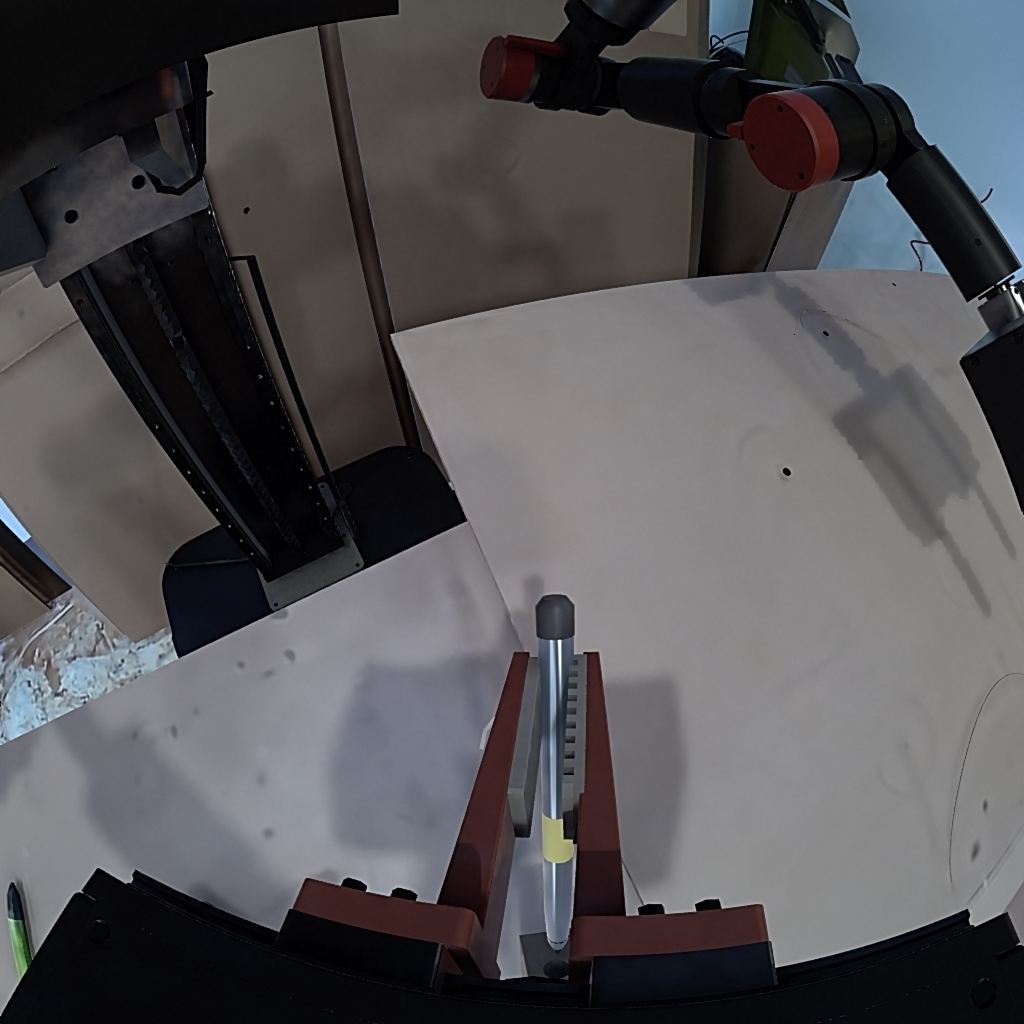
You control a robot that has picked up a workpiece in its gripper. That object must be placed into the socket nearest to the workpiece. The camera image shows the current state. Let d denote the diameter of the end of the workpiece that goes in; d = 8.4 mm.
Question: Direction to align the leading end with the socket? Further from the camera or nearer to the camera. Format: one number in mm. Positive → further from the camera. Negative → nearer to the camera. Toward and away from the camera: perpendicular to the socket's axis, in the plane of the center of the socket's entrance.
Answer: 0.1
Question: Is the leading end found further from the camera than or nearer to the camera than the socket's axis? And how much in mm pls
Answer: 0.1 mm nearer
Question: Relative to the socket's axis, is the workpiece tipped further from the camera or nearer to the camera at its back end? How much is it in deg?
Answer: 5° nearer
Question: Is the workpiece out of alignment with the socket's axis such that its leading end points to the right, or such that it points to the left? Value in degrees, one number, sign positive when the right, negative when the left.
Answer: -1
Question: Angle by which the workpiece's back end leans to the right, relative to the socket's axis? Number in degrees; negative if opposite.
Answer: 1
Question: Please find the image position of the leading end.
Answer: [557, 951]
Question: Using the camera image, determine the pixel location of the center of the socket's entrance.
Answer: [556, 969]
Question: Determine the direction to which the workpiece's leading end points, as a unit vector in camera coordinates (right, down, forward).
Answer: [0.04, 1.00, 0.08]
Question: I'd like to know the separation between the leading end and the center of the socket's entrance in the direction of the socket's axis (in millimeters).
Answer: 11.0
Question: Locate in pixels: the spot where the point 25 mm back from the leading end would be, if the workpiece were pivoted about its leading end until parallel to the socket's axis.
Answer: [556, 904]
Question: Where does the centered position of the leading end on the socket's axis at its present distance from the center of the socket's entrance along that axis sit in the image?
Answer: [556, 951]
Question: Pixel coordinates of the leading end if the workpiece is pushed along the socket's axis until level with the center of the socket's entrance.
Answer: [557, 969]
